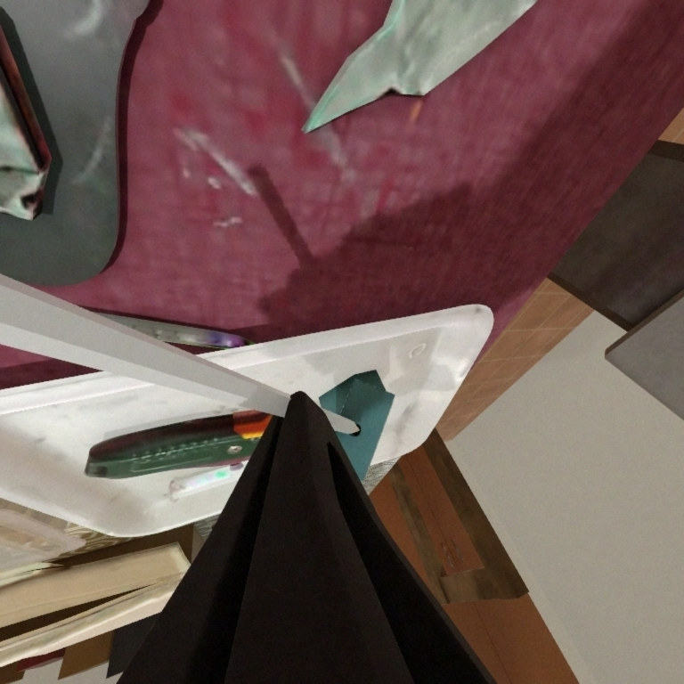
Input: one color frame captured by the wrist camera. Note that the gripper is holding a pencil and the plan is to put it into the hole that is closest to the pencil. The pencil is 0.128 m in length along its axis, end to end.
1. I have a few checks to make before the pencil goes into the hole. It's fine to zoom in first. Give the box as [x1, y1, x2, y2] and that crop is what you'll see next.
[320, 380, 420, 480]
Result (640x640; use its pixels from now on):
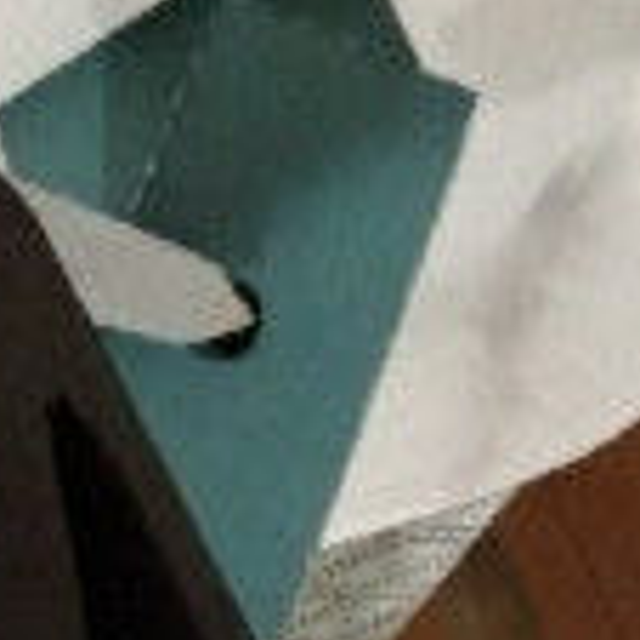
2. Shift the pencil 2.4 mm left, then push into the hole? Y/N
No. Tilt the pencil's back end 11 deg right and 4 deg down in the image, pivoting on its leading end. Then make that move, and push it straight in.
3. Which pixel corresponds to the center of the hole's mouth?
(219, 316)
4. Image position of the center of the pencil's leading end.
(244, 317)
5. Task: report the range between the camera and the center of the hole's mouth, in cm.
14.2 cm
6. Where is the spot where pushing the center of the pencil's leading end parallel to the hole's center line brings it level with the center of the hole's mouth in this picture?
(248, 319)
